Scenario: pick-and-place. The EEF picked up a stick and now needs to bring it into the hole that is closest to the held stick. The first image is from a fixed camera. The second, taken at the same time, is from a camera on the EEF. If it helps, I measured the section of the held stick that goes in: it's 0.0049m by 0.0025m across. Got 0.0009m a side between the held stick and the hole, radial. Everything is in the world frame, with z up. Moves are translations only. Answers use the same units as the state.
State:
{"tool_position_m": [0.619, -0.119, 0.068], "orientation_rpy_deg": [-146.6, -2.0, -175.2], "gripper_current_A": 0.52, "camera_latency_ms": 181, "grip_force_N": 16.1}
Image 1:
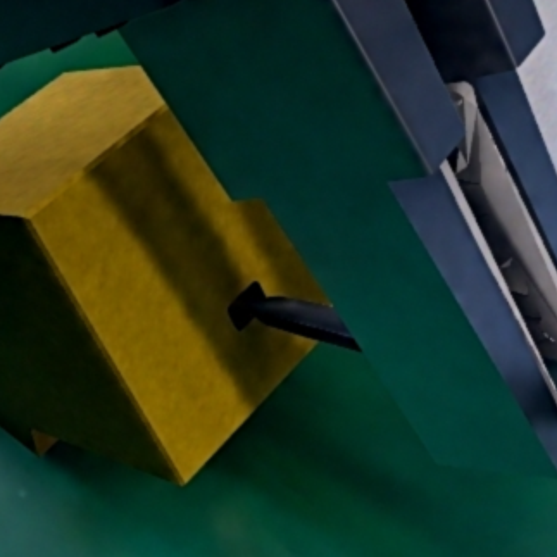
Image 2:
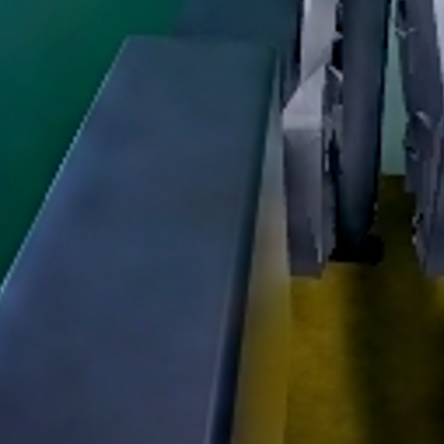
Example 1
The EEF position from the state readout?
[0.619, -0.119, 0.068]
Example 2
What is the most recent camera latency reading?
181 ms
